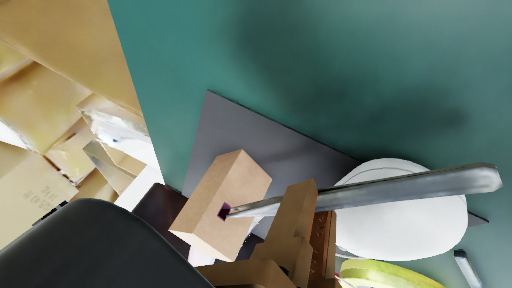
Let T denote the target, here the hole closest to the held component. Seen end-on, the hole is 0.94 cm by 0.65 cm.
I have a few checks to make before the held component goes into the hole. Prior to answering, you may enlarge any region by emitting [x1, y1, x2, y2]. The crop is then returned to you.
[180, 160, 280, 260]
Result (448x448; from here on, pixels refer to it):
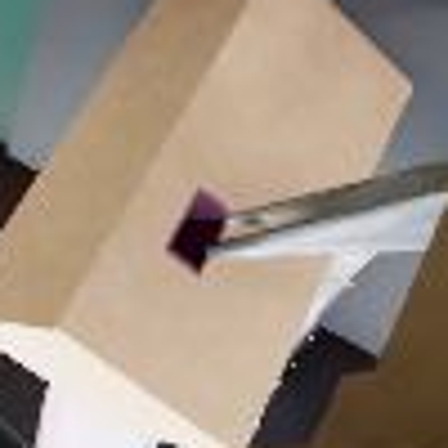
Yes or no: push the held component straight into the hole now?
No. Tilt the held component's back end 5.7° down in the image and 3.5° toward the camera, pivoting on its leading end. Twist it 11.0° counterclockwise, as seen from its back end. Then push it straight in.
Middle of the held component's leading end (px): (218, 235)
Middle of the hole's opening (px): (199, 231)
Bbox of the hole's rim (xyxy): [169, 192, 228, 271]
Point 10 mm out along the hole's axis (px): (238, 232)
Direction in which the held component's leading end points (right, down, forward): [-0.70, 0.27, 0.66]
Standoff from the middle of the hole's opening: 4.9 mm
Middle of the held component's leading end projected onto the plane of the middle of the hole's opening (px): (200, 235)
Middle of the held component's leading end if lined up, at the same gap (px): (218, 231)
